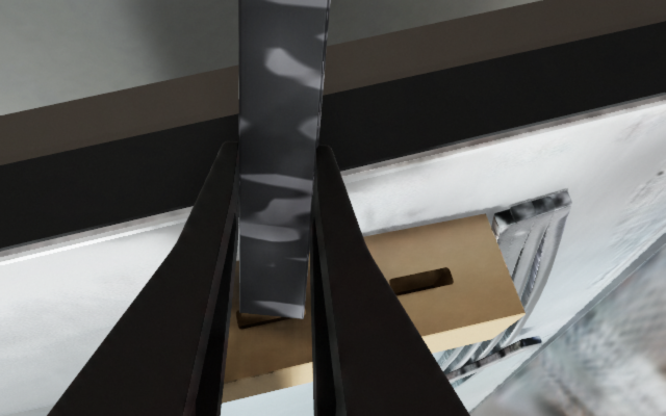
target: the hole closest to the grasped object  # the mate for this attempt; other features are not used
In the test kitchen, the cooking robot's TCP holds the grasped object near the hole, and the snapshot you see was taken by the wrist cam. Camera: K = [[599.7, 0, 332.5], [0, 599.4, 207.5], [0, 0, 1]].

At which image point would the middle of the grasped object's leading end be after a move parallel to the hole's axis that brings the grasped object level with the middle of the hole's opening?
(271, 321)
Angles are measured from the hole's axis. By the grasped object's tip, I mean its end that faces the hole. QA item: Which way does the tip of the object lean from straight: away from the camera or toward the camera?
The tip leans 23° toward the camera.
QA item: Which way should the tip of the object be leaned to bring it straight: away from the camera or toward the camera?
The tip should be leaned 23° away from the camera.
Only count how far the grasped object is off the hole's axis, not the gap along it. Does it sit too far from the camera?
No.
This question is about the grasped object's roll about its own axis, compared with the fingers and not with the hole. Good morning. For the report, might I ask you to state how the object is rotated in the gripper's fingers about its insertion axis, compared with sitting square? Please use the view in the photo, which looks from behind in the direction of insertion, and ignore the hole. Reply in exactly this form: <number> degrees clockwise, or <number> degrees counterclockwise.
6 degrees clockwise
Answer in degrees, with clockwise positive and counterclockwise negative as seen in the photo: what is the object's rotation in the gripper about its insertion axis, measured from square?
+6°
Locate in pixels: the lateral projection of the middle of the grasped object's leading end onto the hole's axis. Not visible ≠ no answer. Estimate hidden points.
(271, 303)
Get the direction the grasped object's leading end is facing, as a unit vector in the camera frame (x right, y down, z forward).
[-0.09, 0.77, 0.63]
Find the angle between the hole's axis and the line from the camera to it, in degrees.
17°
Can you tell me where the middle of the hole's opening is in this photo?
(271, 313)
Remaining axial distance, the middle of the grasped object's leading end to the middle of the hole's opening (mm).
9.2 mm
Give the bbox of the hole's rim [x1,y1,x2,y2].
[235, 297, 306, 329]
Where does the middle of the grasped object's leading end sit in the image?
(272, 312)
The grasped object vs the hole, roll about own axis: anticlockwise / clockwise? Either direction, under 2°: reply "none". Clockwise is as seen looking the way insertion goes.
Clockwise
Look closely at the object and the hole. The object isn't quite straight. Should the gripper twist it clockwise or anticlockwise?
anticlockwise
